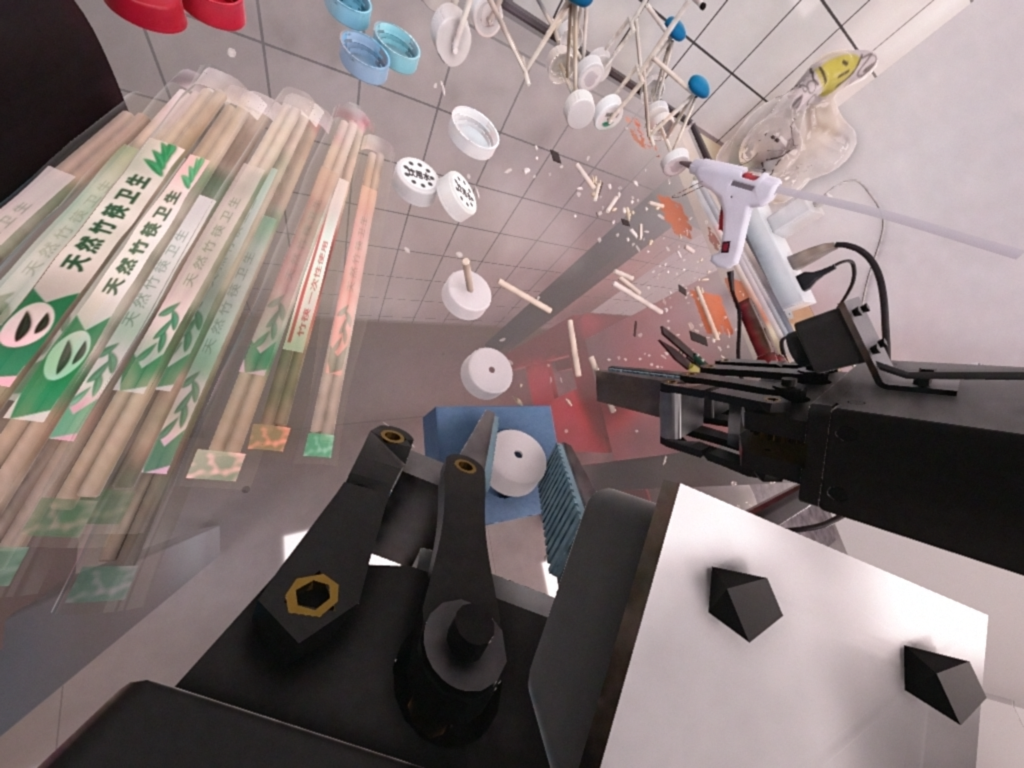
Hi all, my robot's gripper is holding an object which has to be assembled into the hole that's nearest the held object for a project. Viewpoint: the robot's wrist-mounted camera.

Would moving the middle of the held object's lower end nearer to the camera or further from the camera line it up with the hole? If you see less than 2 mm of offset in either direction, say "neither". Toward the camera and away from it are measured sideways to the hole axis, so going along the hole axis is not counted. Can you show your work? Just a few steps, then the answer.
Leading end at (509, 467), hole at (506, 462)
Gap along the axis ≈ 6.6 mm
Pushed straight in, it lands at (503, 468)
Its miss has a component of 4.3 px nearer to the camera
Scale that way ≈ 1.73 px/mm
Offset = 4.3 / 1.73 = 2.5 mm
So: further
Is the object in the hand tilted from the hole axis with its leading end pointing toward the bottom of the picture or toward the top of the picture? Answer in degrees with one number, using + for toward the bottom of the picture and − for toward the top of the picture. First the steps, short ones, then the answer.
Leading end at (509, 467)
10 mm back along its center line: (517, 455)
If it were straight, that would be at (520, 464)
The difference has a component of 9.4 px toward the top of the picture
At about 2.21 px/mm, that's 9.4 / 2.21 = 4.3 mm
Its back end leans asin(4.3 / 10) = 25° that way, so its leading end points toward the bottom of the picture
So: +25
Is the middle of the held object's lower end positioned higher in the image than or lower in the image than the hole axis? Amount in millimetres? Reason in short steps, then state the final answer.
Leading end at (509, 467), hole at (506, 462)
Gap along the axis ≈ 6.6 mm
Pushed straight in, it lands at (503, 468)
Its miss has a component of 5.2 px toward the bottom of the picture
Scale that way ≈ 2.03 px/mm
Offset = 5.2 / 2.03 = 2.6 mm
So: 2.6 mm lower
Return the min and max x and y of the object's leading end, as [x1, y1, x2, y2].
[480, 441, 538, 496]
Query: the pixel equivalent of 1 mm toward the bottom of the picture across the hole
2.0
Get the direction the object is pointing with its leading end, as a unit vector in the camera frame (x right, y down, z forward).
[-0.36, 0.69, 0.63]
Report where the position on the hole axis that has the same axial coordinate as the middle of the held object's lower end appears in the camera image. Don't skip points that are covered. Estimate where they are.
(513, 460)
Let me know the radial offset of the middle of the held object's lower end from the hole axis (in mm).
3.6
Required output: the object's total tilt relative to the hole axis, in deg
25
